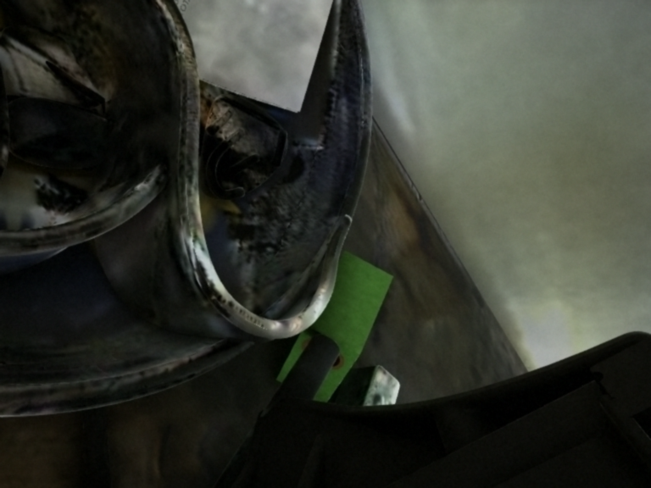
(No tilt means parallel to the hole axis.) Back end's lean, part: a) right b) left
b
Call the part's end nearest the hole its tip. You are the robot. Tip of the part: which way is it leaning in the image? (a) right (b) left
a
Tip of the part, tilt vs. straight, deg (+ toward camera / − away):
4°
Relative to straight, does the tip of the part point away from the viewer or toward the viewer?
toward
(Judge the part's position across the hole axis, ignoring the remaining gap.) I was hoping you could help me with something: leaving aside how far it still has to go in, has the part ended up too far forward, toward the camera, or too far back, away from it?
forward
